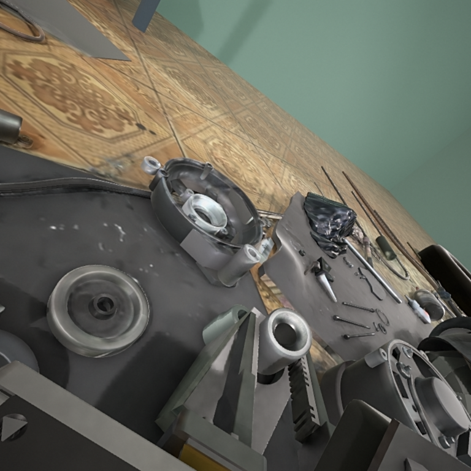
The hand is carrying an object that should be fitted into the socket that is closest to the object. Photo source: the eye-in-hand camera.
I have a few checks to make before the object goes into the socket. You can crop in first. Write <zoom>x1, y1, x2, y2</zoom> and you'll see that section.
<zoom>190, 300, 320, 430</zoom>
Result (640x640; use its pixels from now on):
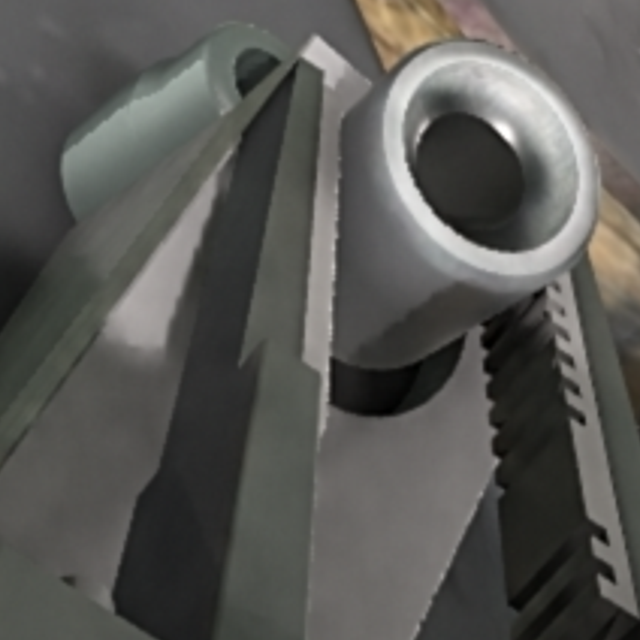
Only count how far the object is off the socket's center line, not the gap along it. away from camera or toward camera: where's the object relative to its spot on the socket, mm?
away from camera, 1.7 mm
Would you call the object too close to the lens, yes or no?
No
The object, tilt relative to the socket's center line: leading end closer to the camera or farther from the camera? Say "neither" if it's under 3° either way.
neither
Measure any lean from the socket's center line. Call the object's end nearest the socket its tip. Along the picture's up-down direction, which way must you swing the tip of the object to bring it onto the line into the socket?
Upward
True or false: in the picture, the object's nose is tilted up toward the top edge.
False
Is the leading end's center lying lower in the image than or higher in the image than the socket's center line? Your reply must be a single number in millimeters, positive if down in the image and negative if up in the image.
-3.4
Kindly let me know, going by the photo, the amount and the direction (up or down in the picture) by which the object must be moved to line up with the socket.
Down, 3.4 mm
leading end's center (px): (365, 251)
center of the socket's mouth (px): (363, 286)
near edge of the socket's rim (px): (270, 341)
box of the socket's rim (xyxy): [254, 168, 467, 417]
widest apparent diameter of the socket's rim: 256 px
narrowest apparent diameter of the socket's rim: 205 px
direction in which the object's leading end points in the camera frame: [-0.31, 0.60, 0.74]
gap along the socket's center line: 1.4 mm
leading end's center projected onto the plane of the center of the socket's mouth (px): (360, 254)
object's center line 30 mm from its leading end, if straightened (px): (487, 178)
